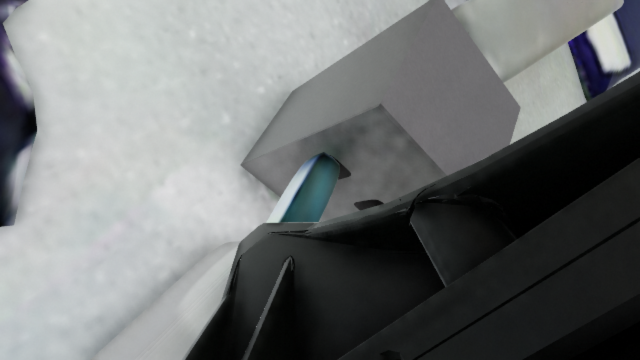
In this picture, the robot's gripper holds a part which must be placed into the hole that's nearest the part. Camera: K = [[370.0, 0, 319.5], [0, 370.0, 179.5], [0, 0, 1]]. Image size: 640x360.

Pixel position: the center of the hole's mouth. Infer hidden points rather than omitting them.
[328, 168]

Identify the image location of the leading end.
[326, 158]

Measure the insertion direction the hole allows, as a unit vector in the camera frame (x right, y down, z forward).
[0.44, -0.78, 0.44]

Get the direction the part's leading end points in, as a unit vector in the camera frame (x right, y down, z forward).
[0.43, -0.80, 0.42]

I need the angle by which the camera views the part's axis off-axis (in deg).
62°

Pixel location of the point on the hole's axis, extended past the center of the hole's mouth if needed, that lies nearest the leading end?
[327, 171]

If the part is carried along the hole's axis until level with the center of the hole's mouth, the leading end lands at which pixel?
[327, 156]

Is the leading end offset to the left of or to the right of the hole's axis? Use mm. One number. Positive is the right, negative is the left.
-3

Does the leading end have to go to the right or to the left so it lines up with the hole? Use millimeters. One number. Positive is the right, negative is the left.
3

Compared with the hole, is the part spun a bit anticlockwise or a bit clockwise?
anticlockwise

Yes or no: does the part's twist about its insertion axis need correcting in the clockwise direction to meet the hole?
Yes

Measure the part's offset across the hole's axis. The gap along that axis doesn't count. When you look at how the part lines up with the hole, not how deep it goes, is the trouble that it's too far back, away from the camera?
No

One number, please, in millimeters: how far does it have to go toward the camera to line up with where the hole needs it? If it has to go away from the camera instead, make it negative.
-8 mm

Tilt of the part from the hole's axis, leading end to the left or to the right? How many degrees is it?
Left, 1°
